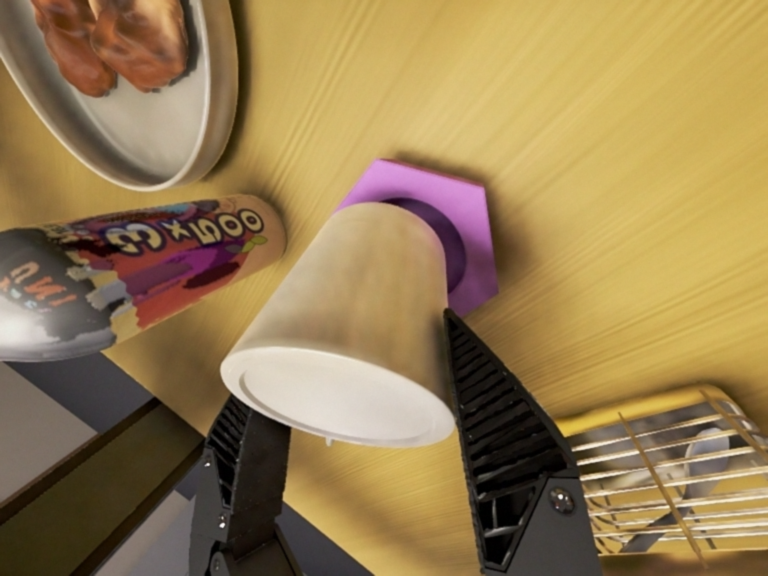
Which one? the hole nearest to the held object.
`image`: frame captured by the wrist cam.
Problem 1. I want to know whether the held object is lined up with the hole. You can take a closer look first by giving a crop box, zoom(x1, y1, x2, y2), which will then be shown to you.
zoom(210, 50, 590, 430)
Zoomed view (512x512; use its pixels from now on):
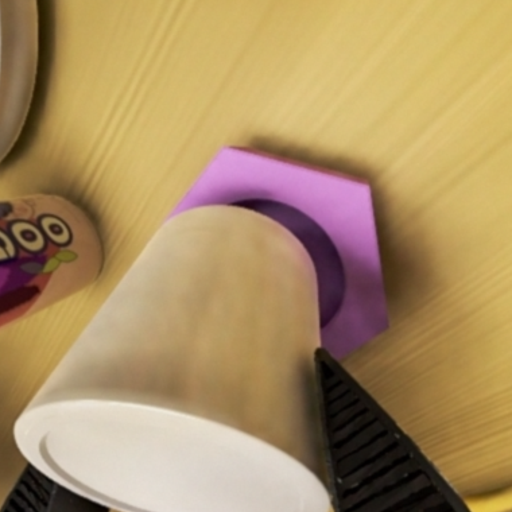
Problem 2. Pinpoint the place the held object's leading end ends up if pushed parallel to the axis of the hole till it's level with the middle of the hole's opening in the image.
(239, 272)
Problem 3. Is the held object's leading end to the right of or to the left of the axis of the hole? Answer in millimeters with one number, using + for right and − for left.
-10.5
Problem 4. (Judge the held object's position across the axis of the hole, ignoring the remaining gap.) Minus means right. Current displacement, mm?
10.5 mm
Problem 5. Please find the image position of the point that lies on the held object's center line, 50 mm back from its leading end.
(207, 369)
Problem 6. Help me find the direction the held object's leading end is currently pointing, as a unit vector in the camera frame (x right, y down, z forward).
[0.16, -0.71, 0.69]
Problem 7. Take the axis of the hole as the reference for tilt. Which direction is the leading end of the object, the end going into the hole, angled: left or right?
left
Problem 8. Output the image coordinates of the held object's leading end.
(230, 281)
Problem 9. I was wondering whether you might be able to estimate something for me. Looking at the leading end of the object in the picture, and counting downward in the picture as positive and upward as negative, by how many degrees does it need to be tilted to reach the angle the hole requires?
+20°
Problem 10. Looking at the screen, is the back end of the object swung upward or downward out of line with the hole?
downward
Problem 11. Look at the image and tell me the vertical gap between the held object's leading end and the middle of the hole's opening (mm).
13.3 mm
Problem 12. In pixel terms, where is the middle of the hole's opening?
(259, 284)
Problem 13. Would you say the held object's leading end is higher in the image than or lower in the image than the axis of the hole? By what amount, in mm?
higher, 4.7 mm
